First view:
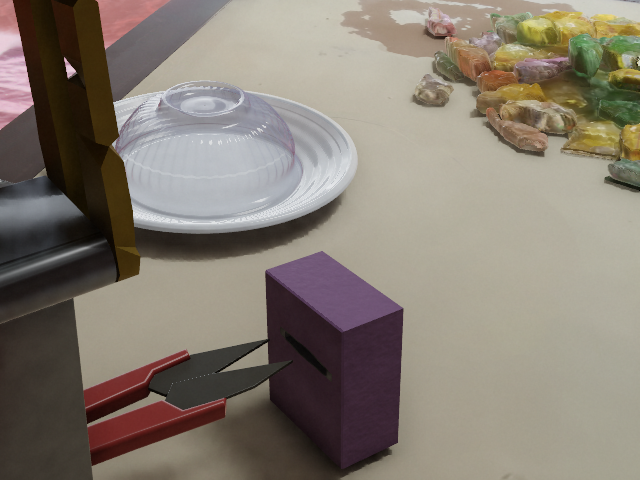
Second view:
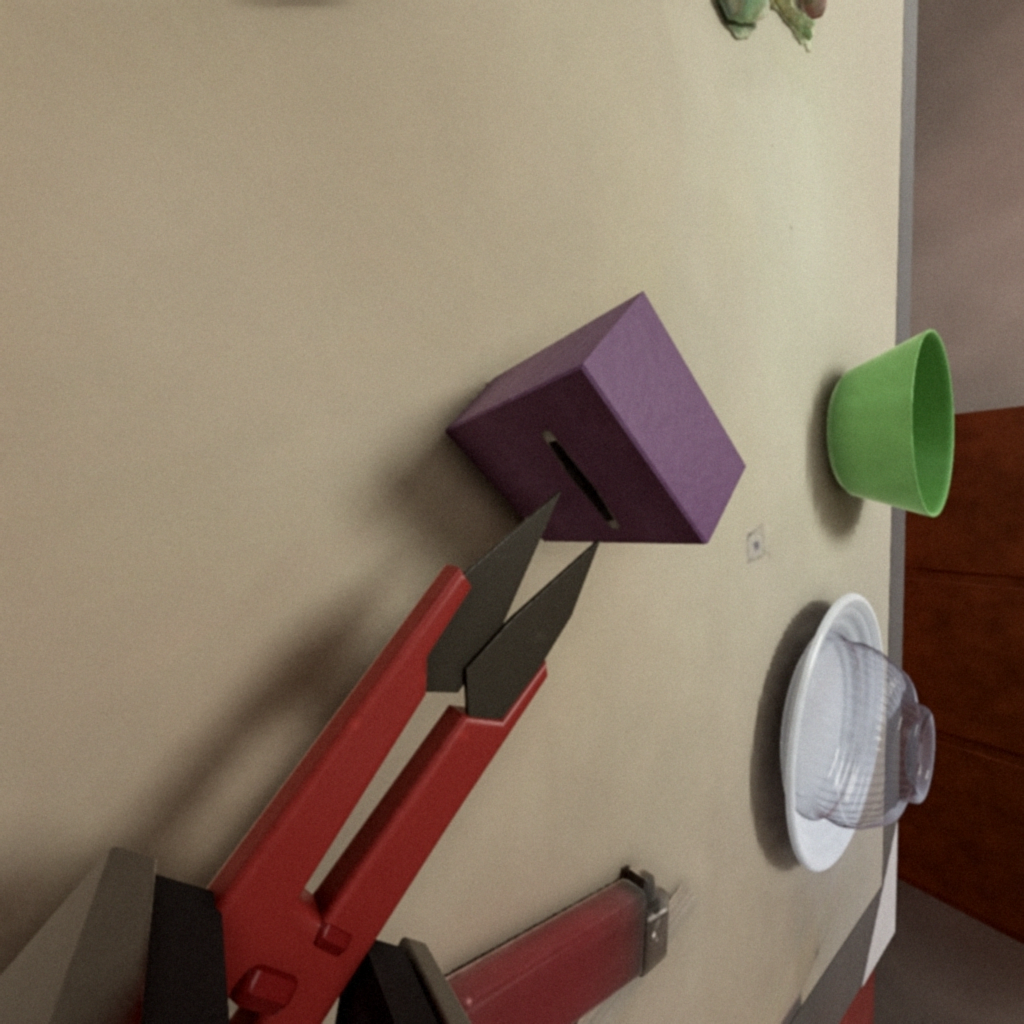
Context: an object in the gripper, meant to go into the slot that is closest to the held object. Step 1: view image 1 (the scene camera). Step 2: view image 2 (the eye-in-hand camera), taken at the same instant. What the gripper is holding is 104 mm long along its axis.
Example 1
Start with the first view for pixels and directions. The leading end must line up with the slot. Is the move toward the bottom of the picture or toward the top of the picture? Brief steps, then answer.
Leading end at [281, 350], slot at [305, 353]
Gap along the axis ≈ 8.1 mm
Pushed straight in, it lands at [306, 340]
Its miss has a component of 11.2 px toward the top of the picture
Scale that way ≈ 3.64 px/mm
Offset = 11.2 / 3.64 = 3.1 mm
So: Down
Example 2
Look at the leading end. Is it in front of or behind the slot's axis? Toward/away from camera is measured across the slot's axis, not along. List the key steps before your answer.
The first view: leading end at [281, 350], slot at [305, 353]
The second view: leading end at [580, 515], slot at [583, 482]
Let g be the gap along the axis, d the offset away from the first view's camera, and s the offset downward in the first view
s ≈ -3.1 mm
In the first view it looks 5.8 mm out along the axis: 0.89 g + 0.45 d = 5.8
In the second view it looks 2.8 mm across the axis (right is positive): -0.99 d + 0.16 s = 2.8
Solving: g = 8.2 mm, d = -3.3 mm
So: In front
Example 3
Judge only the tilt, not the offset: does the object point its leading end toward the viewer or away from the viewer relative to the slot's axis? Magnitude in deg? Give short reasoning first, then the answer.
If it were straight, the object would be seen about 65° from end-on
It's seen about 65° from end-on
Its back end leans 65 - 65 = 0°
So: 0°
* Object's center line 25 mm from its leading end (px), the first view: [198, 381]
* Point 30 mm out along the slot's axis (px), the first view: [209, 390]
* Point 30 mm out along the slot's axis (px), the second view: [492, 613]
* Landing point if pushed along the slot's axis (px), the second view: [602, 482]
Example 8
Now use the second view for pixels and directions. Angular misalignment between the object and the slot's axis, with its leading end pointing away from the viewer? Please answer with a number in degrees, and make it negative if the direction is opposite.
0
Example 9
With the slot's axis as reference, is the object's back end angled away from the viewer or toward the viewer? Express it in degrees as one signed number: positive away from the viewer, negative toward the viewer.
0
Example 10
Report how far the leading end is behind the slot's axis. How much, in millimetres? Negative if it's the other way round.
-3.5
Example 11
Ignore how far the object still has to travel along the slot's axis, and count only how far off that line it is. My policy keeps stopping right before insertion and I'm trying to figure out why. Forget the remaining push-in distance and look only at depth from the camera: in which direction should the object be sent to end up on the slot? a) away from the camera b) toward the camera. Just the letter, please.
a
